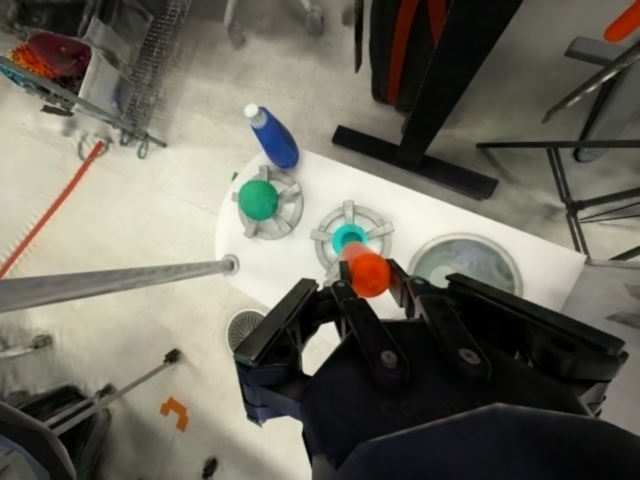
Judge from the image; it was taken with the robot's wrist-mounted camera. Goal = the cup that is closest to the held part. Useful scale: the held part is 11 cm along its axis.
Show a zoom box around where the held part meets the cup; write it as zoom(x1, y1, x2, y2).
zoom(300, 180, 430, 310)
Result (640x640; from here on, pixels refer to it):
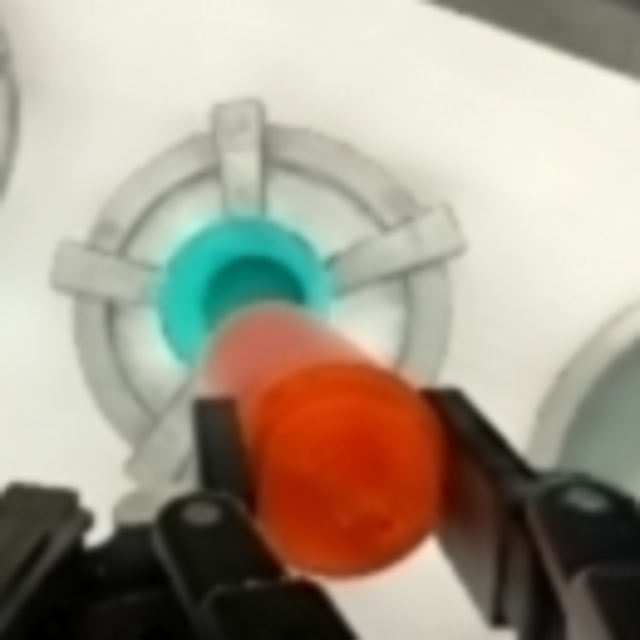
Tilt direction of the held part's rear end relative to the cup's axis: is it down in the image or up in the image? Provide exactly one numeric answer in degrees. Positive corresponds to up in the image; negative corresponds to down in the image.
-11.6
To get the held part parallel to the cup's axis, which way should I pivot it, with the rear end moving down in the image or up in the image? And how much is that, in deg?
Up, 11.6°
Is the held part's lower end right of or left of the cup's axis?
Right
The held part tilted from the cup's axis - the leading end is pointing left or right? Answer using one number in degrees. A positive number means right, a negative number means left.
-7.1
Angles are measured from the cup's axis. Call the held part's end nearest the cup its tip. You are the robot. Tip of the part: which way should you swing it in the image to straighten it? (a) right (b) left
a
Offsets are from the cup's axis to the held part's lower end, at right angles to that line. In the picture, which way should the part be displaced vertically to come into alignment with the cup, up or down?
Up
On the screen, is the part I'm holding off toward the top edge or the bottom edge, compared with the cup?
bottom
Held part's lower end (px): (271, 371)
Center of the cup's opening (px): (243, 302)
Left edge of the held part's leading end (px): (199, 373)
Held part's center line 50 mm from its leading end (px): (297, 434)
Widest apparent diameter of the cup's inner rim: 167 px
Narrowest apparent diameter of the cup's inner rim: 163 px
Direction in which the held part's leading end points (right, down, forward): [0.07, -0.17, 0.98]
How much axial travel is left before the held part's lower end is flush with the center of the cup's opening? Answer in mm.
Unclear from nearly end-on: about 28 to 56 mm. A look from the side would settle it.
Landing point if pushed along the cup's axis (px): (274, 366)
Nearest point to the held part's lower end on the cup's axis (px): (236, 298)
